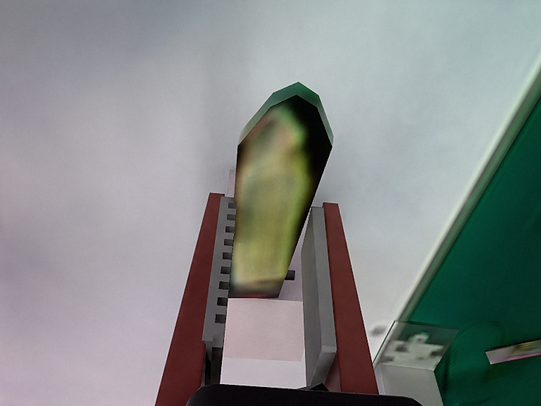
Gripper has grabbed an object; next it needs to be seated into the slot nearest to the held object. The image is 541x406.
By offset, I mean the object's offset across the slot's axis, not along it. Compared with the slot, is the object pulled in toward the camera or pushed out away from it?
Pulled in

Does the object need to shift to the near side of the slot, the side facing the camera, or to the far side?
far

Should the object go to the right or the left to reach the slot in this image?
The right

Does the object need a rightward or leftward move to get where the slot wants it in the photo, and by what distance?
Rightward, 4 mm

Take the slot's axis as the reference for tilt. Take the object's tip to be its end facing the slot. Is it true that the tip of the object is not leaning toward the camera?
Yes

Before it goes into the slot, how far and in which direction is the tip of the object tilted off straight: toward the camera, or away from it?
17° away from the camera

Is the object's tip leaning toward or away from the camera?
It's leaning away from the camera.
